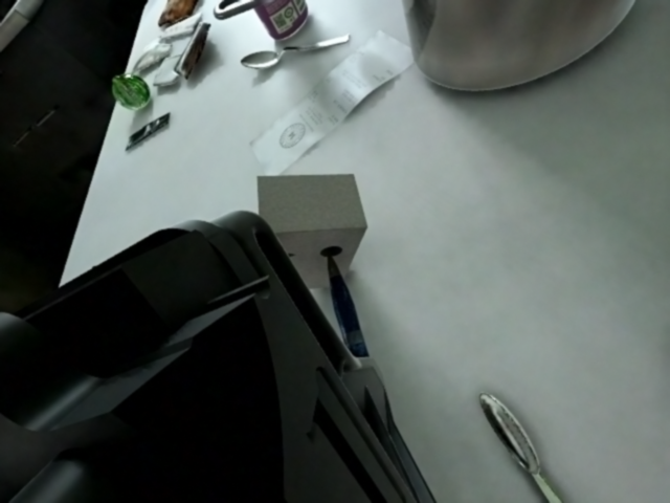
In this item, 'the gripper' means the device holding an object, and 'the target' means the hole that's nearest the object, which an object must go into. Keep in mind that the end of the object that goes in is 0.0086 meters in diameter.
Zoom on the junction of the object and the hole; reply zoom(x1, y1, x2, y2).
zoom(270, 210, 380, 320)
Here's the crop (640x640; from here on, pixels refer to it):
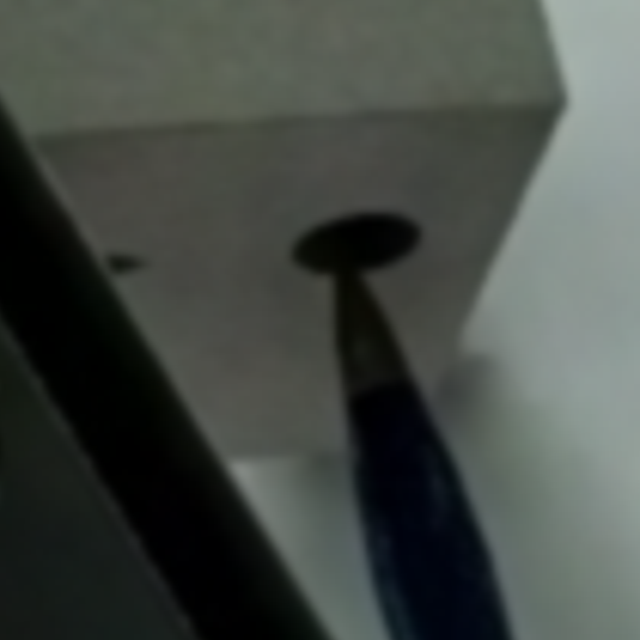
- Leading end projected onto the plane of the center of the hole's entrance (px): (343, 264)
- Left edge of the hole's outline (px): (292, 257)
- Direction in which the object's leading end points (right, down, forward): [-0.27, -0.89, 0.38]
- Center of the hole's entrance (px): (357, 245)
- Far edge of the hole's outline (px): (361, 273)
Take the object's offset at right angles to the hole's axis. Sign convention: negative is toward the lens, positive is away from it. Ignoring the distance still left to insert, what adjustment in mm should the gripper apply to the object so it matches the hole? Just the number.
-3.7
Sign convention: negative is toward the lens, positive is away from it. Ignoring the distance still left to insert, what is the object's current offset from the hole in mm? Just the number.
3.7
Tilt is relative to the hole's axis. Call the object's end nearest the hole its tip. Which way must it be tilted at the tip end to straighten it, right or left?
right
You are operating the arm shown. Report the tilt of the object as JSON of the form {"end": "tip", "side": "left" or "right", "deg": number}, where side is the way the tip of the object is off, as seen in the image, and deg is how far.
{"end": "tip", "side": "left", "deg": 6}
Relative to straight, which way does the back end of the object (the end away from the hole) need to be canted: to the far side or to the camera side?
Camera side
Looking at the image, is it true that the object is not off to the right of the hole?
Yes
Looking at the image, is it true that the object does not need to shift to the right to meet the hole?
No
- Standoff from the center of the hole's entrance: 0.02 cm
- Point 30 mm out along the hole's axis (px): (411, 539)
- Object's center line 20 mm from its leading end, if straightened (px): (376, 453)
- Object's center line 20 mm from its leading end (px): (398, 452)
